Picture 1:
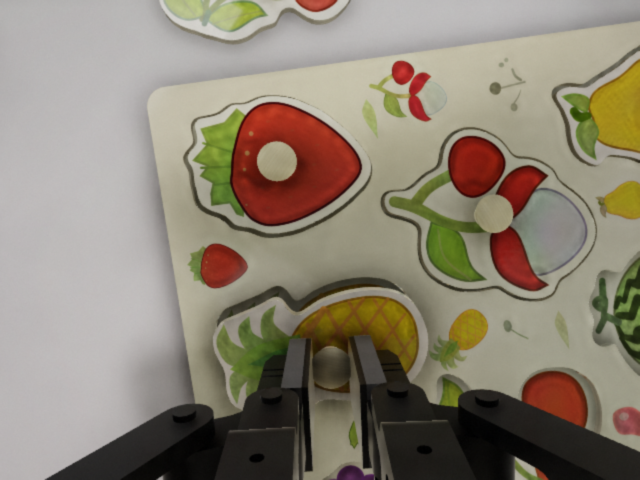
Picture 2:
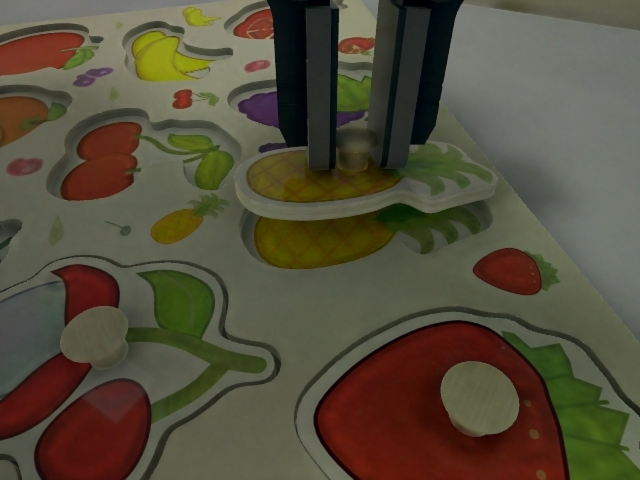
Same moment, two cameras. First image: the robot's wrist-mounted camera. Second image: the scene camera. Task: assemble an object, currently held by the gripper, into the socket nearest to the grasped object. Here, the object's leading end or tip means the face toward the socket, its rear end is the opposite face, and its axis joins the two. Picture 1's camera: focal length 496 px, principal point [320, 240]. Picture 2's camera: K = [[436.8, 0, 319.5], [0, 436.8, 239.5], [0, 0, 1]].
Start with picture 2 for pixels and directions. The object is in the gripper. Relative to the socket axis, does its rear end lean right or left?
Right

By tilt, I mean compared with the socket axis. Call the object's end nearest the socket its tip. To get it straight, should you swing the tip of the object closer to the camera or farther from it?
farther

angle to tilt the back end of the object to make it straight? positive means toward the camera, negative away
+11.8°

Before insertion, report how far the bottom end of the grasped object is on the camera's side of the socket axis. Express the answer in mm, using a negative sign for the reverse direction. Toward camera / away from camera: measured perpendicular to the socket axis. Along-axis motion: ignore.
-0.2
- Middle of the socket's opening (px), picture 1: [320, 340]
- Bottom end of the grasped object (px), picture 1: [322, 346]
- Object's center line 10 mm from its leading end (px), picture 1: [323, 358]
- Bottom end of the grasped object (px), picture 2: [361, 182]
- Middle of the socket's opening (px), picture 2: [361, 209]
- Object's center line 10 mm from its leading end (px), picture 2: [364, 147]
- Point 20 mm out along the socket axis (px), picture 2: [363, 150]
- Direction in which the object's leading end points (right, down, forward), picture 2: [-0.01, 0.83, 0.56]
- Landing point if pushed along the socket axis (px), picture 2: [360, 209]
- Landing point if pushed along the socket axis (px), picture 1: [320, 341]
